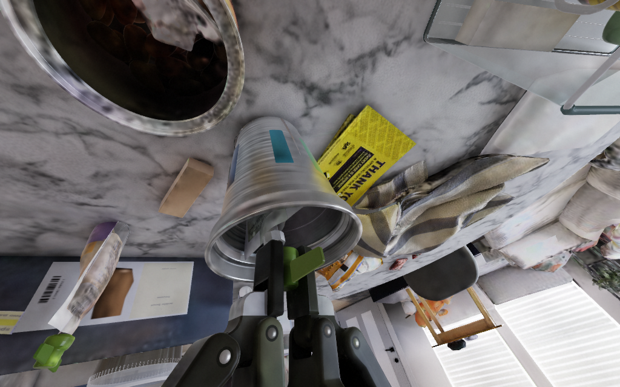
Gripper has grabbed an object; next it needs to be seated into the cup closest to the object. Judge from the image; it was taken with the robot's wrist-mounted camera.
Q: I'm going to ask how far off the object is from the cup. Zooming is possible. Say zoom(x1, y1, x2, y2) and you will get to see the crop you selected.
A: zoom(110, 50, 390, 330)
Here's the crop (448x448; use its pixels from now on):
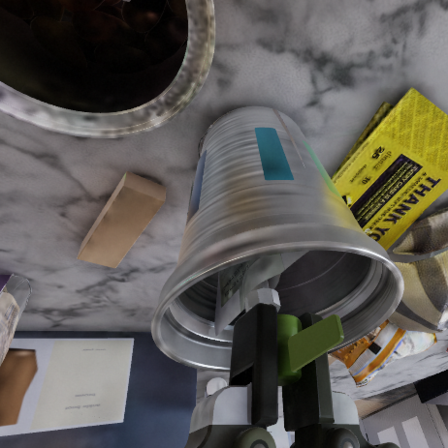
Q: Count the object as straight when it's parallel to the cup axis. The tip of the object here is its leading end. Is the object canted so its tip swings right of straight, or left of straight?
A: Right
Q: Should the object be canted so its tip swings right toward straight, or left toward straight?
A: Left
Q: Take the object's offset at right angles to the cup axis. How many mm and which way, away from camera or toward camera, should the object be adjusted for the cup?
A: 6.2 mm away from the camera.
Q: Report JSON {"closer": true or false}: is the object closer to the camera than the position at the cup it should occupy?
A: {"closer": true}
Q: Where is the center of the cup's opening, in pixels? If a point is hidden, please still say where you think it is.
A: (288, 321)
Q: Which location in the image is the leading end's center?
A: (277, 321)
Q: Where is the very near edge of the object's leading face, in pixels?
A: (275, 311)
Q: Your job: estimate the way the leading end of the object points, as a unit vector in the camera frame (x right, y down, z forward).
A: [-0.17, -0.76, 0.63]
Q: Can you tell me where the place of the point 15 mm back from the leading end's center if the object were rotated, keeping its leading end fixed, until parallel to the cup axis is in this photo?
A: (283, 359)
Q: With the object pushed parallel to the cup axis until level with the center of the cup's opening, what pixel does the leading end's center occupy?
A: (276, 316)
